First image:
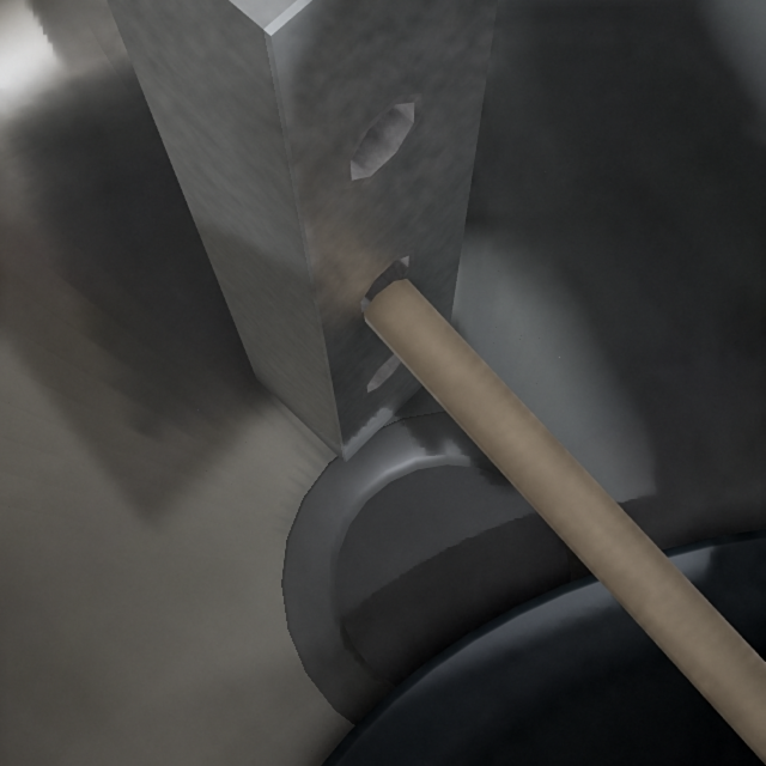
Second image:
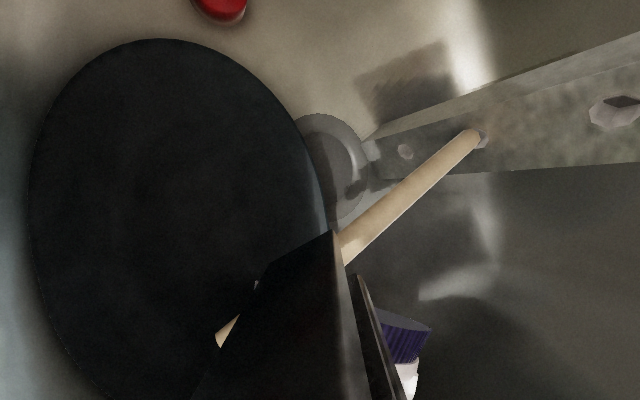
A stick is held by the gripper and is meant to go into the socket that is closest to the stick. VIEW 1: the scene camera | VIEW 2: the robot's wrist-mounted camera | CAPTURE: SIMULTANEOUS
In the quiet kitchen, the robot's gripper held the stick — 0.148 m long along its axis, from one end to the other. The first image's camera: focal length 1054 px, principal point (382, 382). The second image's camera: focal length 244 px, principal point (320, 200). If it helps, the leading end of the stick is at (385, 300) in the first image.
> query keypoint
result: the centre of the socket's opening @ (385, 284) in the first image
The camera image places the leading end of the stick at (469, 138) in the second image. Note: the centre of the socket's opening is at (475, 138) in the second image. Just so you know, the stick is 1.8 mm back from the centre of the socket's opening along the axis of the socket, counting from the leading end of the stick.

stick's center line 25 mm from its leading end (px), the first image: (476, 398)
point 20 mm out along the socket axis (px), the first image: (466, 356)
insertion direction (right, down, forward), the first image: [-0.72, -0.66, 0.22]
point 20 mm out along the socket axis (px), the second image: (456, 159)
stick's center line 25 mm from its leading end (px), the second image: (445, 159)
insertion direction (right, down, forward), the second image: [0.71, -0.62, 0.35]
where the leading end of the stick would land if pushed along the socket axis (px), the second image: (471, 136)
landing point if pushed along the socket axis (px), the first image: (378, 293)
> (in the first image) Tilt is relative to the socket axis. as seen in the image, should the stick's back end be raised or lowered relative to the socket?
it should be raised.
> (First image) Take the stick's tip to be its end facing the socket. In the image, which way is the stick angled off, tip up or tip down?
Tip up
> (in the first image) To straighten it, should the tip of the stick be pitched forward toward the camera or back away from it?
The tip should be pitched forward toward the camera.
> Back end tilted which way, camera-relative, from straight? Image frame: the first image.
Toward the camera.
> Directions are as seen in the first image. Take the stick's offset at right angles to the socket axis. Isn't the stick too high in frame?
No
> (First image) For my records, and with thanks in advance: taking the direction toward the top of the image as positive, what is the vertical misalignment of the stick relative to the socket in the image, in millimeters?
-2.0 mm
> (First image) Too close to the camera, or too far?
Too far.
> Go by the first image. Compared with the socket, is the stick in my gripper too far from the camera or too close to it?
It's too far from the camera.
